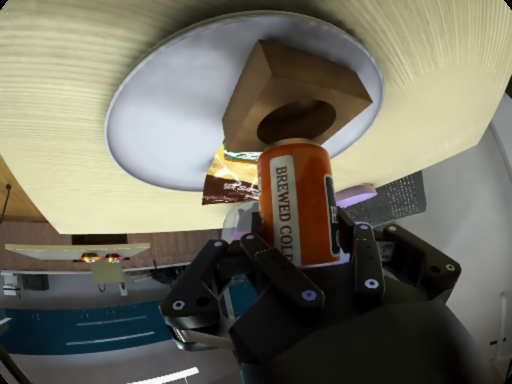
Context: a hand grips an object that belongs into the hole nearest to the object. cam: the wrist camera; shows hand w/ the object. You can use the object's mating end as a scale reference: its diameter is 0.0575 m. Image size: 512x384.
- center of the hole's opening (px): [297, 126]
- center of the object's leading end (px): [292, 150]
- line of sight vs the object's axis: 66 degrees
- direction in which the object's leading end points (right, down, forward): [-0.05, -0.97, 0.23]
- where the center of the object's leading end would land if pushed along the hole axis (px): [290, 144]

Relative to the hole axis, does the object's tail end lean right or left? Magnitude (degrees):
9 degrees left

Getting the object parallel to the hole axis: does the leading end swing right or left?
left

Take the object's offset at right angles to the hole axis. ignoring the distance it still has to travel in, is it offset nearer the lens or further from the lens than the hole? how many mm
further from the lens, 26 mm

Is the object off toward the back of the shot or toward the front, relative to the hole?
Toward the back

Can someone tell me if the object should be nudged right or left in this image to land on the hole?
It should be nudged right.

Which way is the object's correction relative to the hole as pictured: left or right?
Right
